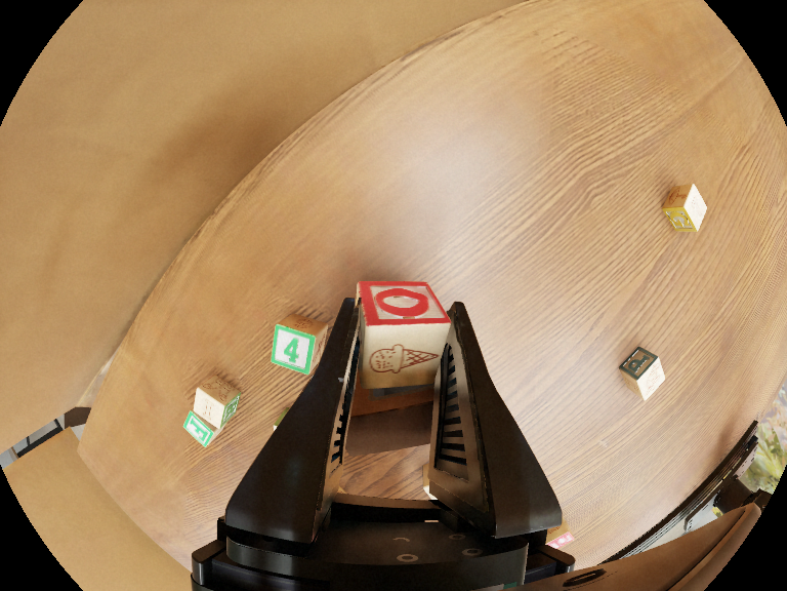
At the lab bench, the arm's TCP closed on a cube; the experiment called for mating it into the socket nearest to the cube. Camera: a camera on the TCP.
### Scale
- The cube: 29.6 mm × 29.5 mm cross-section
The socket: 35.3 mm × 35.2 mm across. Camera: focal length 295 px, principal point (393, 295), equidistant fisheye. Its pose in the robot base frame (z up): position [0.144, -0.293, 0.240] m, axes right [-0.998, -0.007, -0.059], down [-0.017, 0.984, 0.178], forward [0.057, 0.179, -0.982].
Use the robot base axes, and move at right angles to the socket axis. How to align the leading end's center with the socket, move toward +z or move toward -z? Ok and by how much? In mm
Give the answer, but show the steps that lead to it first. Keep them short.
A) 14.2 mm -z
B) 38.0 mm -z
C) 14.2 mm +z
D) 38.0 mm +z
Move to the right ≈ 6.8 mm, along [-0.94, -0.29, -0.15]
Move away from the viewer ≈ 13.7 mm, along [0.22, -0.20, -0.96]
z: 6.8 × -0.15 + 13.7 × -0.96 = -14.2 mm
=> A

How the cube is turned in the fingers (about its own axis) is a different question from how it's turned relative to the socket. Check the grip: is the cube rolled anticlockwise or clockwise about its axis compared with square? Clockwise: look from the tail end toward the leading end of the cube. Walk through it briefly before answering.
Across its leading end, its midline runs from (356, 362) to (424, 359)
Square in the fingers, that would run from (356, 358) to (426, 363)
So it's rolled about 12° anticlockwise
=> anticlockwise

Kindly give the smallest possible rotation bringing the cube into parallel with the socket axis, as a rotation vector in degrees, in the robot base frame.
[5, 7, 21]

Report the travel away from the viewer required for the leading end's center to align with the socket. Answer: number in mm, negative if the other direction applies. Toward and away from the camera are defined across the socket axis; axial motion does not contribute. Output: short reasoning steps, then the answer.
Leading end at (391, 361), socket at (409, 365)
Gap along the axis ≈ 15.5 mm
Pushed straight in, it lands at (400, 387)
Its miss has a component of 18.3 px toward the viewer
Scale that way ≈ 1.33 px/mm
Offset = 18.3 / 1.33 = 13.8 mm
=> +13.8

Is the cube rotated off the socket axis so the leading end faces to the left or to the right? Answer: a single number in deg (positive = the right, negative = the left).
-20

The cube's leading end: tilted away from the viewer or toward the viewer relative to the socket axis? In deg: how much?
away, 10°

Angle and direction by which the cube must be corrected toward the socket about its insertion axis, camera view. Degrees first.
10° clockwise

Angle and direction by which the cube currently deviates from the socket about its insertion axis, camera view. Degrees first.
10° counterclockwise

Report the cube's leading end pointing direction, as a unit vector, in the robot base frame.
[0.13, 0.93, -0.33]

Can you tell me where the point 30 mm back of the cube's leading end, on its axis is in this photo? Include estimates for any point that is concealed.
(401, 300)

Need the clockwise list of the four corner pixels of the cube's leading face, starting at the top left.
(353, 340), (416, 337), (435, 384), (361, 390)

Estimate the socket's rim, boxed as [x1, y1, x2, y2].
[373, 338, 450, 397]

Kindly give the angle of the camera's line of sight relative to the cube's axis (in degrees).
47°

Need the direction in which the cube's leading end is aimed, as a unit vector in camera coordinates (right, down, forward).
[-0.12, 0.86, 0.50]

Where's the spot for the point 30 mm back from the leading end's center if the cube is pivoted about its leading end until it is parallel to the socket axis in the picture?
(370, 298)
